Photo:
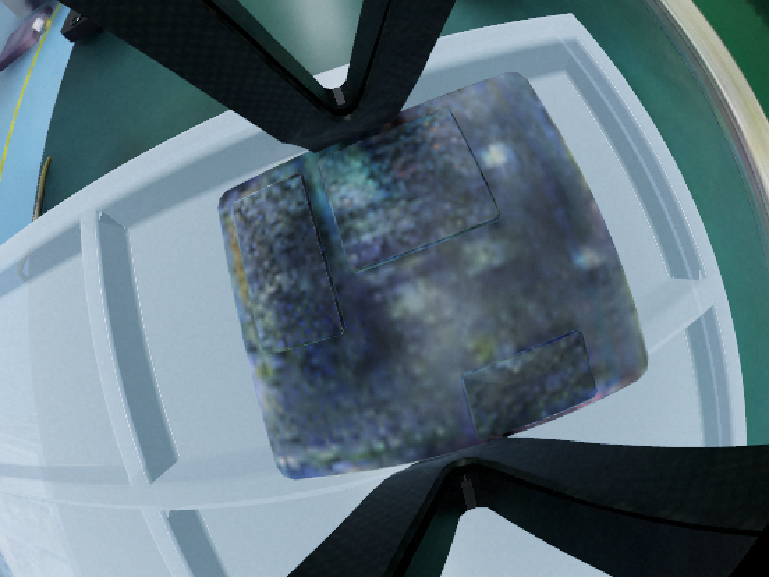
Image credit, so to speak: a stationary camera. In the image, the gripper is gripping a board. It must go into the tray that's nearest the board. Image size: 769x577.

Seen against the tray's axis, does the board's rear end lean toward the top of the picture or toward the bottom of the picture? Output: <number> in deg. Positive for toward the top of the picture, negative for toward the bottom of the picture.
-1.0

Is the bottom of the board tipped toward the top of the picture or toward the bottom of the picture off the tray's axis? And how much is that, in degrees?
Up, 1.0°

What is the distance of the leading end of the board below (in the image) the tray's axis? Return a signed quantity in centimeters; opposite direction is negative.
1.16

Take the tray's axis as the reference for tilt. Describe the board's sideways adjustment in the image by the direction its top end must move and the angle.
Right, 10.3°

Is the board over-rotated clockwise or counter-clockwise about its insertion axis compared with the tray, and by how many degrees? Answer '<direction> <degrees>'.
clockwise 2.2

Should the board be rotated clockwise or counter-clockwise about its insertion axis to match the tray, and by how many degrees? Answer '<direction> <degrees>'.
counter-clockwise 2.2

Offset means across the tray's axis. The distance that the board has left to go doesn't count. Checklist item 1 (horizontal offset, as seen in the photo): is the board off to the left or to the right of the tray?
Right

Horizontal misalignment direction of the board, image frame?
right

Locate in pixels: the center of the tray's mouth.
x=399, y=242

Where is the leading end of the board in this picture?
x=416, y=277

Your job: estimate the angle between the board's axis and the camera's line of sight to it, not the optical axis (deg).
9.3°

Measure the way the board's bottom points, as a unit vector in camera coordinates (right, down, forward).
[0.35, 0.21, 0.91]

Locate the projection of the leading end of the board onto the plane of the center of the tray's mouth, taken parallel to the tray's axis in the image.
x=408, y=292
